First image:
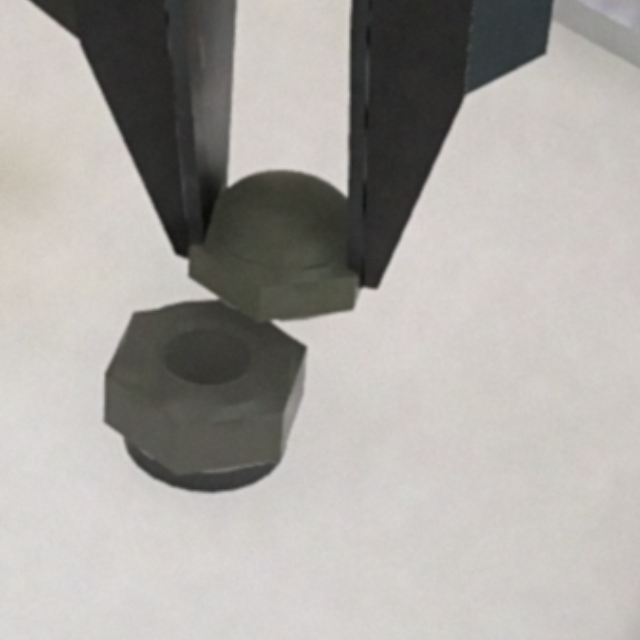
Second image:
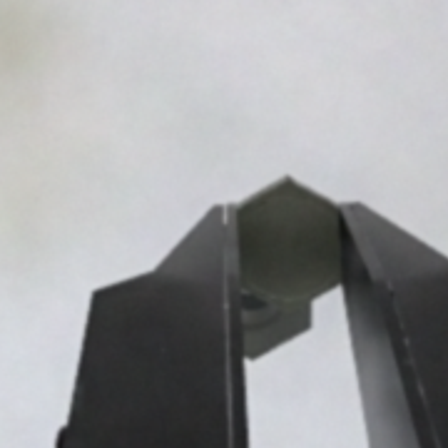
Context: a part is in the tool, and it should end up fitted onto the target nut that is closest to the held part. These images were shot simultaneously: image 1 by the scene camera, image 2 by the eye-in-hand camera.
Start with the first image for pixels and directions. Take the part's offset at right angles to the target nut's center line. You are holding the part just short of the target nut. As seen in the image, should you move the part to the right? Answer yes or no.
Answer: No
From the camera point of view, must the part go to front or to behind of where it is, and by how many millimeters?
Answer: To front, 6 mm
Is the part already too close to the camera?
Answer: No
